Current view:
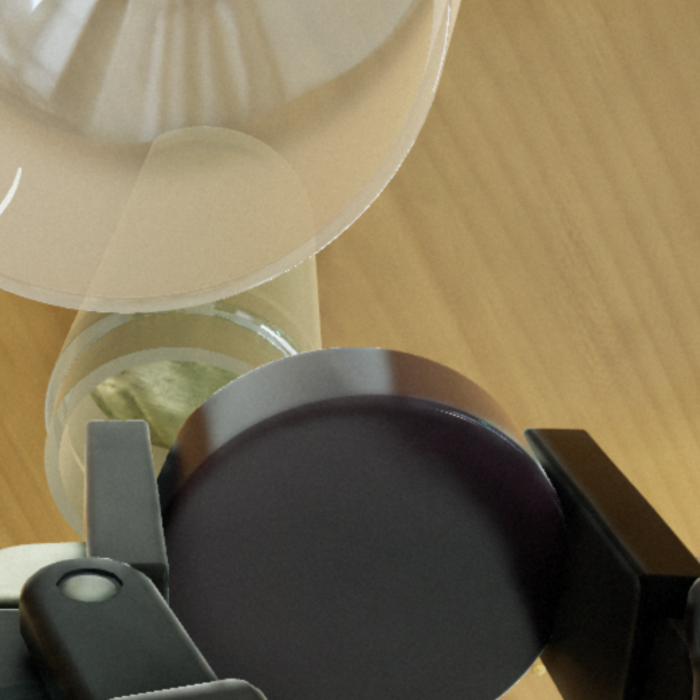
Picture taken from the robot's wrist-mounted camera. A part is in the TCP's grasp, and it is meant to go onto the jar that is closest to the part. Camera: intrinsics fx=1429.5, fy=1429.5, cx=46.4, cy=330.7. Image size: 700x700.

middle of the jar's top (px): (179, 467)
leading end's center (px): (339, 524)
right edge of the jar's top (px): (320, 472)
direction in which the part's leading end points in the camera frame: [0.02, -0.41, 0.91]
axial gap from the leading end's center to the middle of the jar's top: 35.9 mm
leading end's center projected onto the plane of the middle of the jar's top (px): (327, 369)
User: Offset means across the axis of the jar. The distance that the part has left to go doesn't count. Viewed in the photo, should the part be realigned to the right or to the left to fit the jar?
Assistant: Left
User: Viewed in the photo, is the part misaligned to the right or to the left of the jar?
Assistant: Right
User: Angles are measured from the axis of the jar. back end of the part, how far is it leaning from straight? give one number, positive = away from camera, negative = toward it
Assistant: -3°
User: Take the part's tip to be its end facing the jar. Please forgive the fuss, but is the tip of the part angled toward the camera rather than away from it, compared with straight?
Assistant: No
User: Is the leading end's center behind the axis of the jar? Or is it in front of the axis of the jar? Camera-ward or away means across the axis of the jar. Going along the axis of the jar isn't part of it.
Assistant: in front
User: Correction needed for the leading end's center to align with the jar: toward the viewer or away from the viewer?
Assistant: away
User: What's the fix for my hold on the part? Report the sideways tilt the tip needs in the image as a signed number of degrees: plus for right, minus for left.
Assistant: 7°
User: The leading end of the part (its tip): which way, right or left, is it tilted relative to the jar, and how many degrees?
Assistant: Left, 7°
